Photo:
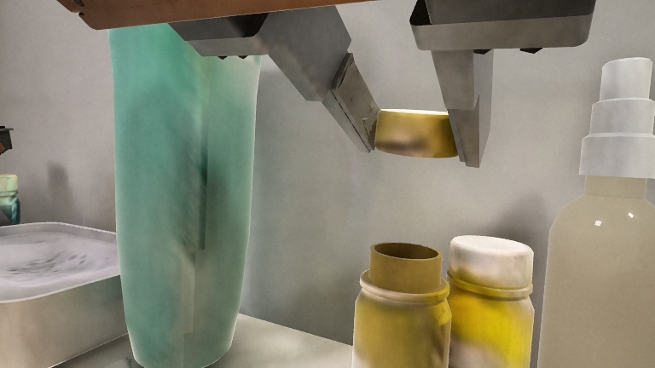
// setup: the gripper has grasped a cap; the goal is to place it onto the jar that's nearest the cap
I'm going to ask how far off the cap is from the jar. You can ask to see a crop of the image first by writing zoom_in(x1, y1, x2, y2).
zoom_in(290, 30, 550, 290)
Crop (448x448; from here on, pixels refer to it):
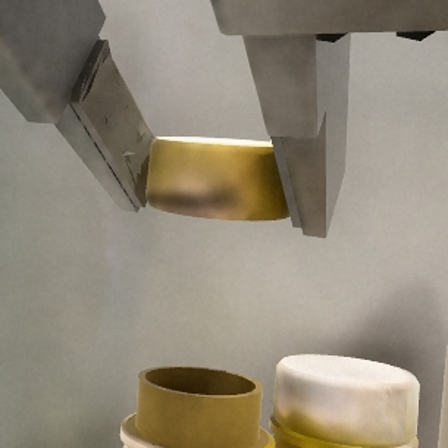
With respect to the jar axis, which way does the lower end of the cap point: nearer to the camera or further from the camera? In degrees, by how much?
10 deg further
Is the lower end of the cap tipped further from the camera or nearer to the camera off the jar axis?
Further
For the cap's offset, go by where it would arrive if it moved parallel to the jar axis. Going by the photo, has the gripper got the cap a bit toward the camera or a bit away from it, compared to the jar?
A bit away from the camera, 5.1 mm.
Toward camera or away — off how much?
5.1 mm away from the camera.
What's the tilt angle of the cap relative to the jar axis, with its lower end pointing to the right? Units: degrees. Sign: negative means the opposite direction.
-2
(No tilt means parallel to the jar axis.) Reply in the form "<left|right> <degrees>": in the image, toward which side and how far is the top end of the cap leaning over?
right 2
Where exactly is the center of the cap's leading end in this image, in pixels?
(218, 208)
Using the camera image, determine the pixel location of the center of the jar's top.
(199, 380)
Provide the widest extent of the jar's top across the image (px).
126
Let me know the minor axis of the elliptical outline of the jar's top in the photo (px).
29
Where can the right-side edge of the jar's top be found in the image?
(263, 386)
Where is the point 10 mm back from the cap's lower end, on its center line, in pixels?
(223, 161)
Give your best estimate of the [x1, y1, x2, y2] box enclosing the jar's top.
[137, 365, 263, 397]
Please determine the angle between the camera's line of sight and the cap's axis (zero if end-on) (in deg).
82
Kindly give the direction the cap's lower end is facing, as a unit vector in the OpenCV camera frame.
[-0.04, 0.97, 0.25]
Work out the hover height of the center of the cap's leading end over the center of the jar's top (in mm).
37.2
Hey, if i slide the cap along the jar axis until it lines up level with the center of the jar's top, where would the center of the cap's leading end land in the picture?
(207, 375)
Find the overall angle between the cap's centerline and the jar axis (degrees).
10
